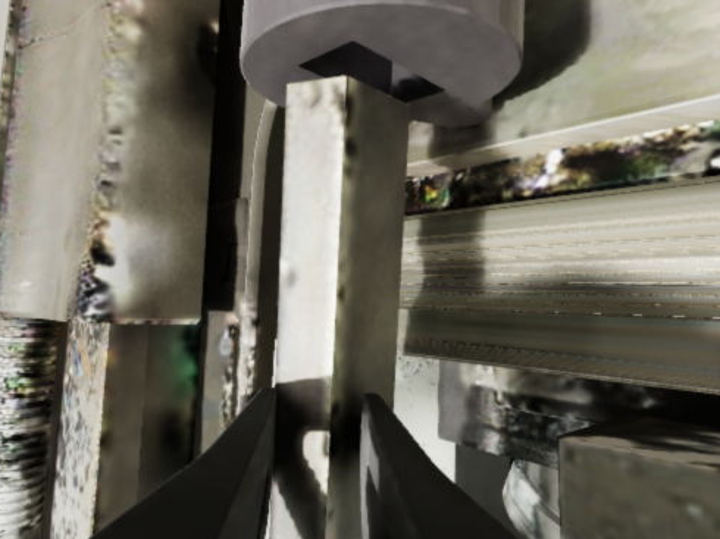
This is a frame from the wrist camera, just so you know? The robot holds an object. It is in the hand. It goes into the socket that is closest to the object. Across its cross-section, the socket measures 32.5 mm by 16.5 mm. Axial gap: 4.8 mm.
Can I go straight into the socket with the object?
No. Swing the object's tail end 9° towards the camera, pivoting on its leading end. Twist it 14° counterclockwise, as seen from its tail end. Shift the object 5 mm right and 2 mm away from the camera. Then slide it straight in.
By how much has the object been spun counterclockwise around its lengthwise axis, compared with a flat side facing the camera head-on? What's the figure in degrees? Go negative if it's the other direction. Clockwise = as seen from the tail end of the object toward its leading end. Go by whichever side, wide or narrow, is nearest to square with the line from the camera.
30
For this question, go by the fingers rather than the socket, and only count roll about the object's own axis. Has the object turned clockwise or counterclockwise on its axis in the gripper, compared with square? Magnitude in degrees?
33° counterclockwise
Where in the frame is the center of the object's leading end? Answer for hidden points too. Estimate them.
x=352, y=94
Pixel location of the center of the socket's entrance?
x=374, y=78
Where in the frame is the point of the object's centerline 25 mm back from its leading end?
x=347, y=206
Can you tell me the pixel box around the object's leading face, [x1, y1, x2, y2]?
[285, 74, 411, 110]
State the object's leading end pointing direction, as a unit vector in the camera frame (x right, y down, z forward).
[0.04, -1.00, -0.07]
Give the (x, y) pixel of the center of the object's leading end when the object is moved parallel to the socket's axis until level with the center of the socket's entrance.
x=353, y=74
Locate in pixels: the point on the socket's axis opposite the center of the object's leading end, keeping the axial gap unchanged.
x=373, y=99
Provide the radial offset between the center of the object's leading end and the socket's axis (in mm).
5
